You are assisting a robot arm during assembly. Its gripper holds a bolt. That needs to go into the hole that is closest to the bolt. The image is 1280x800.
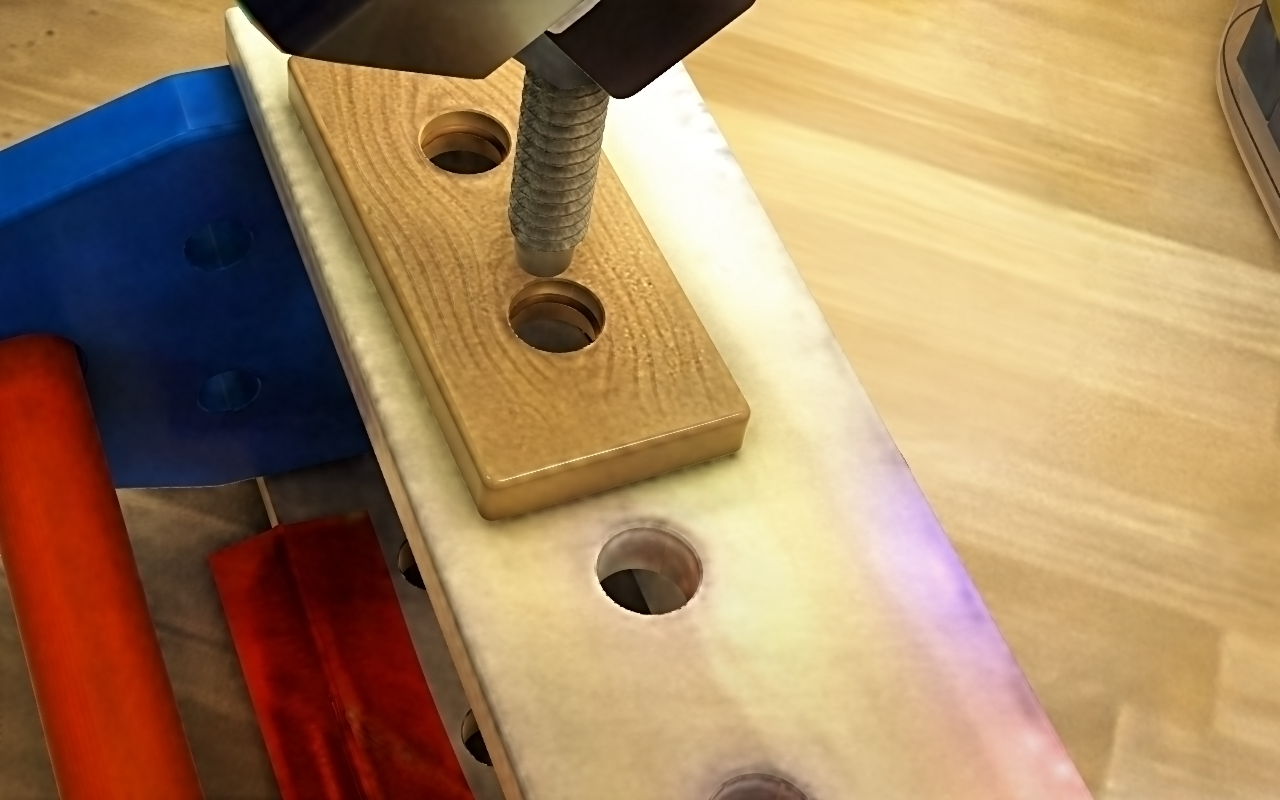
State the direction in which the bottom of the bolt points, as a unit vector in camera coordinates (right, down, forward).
[-0.13, 0.61, 0.78]
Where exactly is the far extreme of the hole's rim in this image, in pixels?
[560, 279]
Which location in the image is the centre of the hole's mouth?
[556, 314]
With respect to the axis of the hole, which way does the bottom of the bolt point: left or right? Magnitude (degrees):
left, 1 degree
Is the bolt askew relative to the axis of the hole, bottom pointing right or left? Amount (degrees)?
left, 1 degree
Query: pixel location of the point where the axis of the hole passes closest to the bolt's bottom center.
[559, 289]
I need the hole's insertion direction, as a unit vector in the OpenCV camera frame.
[-0.12, 0.62, 0.78]
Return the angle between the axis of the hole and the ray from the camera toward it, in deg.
41 degrees
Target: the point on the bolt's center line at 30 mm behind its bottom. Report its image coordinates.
[565, 104]
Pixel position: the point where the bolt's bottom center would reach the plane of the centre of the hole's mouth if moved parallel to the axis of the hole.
[539, 282]
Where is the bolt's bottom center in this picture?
[542, 257]
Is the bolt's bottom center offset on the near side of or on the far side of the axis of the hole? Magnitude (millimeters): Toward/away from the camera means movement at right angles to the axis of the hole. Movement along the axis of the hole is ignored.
far side, 6 mm
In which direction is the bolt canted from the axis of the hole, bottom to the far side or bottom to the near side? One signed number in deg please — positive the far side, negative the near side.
0
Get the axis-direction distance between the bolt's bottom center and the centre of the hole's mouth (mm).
5 mm
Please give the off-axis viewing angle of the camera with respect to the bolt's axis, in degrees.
42 degrees
